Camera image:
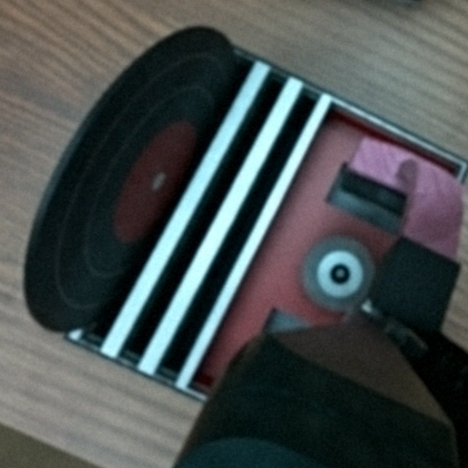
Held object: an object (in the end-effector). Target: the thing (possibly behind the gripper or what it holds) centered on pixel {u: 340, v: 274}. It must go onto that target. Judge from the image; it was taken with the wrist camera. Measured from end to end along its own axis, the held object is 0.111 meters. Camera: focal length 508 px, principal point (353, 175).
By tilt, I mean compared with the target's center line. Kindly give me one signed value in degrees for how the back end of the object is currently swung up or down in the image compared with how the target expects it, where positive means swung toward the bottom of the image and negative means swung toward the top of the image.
+5°

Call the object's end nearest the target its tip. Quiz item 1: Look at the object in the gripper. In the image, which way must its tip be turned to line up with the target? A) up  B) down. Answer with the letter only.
B

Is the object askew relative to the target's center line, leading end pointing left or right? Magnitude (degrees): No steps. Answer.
right, 1 deg
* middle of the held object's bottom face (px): (347, 278)
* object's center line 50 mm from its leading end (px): (359, 302)

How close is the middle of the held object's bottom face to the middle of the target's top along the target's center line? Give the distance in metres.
Unclear from nearly end-on: about 0.0320 to 0.0590 m. A look from the side would settle it.
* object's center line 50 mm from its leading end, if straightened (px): (362, 288)
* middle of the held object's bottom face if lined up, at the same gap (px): (347, 278)
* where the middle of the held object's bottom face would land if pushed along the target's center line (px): (340, 273)
